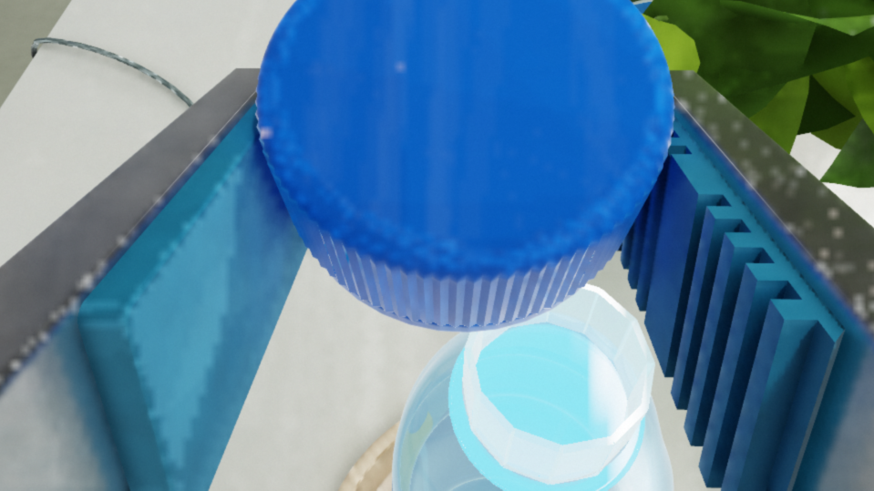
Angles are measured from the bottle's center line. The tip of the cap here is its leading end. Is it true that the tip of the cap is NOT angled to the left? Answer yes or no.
no
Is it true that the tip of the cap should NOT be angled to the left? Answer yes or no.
yes
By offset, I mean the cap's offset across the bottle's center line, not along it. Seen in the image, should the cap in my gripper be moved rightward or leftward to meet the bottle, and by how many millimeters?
Rightward, 19.1 mm
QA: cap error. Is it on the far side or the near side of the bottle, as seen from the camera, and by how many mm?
Near side, 7.0 mm
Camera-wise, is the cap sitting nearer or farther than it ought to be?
nearer
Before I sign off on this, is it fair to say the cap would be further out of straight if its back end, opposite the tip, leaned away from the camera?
No
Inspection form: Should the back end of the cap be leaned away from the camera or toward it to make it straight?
The back end should be leaned 13° away from the camera.
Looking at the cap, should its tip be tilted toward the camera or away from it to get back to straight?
toward
